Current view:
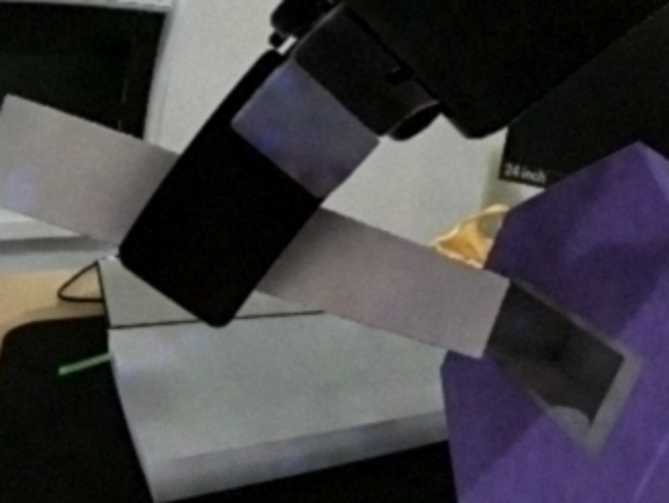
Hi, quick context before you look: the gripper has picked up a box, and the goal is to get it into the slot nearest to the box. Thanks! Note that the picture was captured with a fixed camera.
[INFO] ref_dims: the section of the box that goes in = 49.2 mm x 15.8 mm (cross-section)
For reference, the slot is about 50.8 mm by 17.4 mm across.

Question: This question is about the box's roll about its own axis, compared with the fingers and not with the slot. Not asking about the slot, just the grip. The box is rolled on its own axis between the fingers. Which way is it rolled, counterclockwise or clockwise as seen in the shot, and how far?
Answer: Counterclockwise, 13°

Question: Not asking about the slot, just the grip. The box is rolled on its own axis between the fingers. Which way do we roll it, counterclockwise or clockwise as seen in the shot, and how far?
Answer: Clockwise, 13°

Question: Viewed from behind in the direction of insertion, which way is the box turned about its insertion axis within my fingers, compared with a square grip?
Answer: Anticlockwise

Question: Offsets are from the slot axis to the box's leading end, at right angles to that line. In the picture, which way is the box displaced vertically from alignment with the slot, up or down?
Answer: Up

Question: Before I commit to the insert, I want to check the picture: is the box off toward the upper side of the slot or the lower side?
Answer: It's off toward the upper side in the picture.

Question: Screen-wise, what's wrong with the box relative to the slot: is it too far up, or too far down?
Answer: It's too far up on the screen.

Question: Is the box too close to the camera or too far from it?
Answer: Too far

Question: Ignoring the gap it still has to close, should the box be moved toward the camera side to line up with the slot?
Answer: Yes

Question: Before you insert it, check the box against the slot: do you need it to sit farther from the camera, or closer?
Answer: Closer

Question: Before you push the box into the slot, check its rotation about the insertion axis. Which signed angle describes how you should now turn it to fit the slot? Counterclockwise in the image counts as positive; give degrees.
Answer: -8°
